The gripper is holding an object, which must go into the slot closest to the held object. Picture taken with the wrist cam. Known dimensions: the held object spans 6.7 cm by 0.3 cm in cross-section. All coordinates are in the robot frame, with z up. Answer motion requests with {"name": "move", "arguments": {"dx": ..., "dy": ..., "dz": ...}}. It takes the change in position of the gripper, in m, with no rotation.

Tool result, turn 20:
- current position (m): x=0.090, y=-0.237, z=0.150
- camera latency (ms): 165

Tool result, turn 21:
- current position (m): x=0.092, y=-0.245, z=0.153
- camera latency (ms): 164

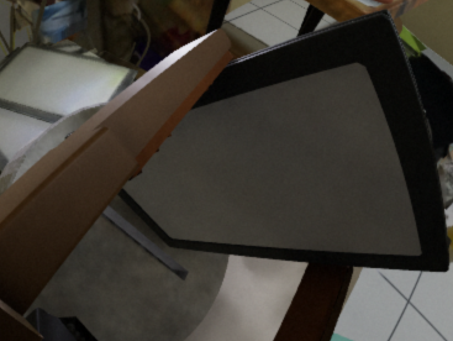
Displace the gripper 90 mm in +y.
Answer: {"name": "move", "arguments": {"dx": 0.000, "dy": 0.090, "dz": 0.000}}
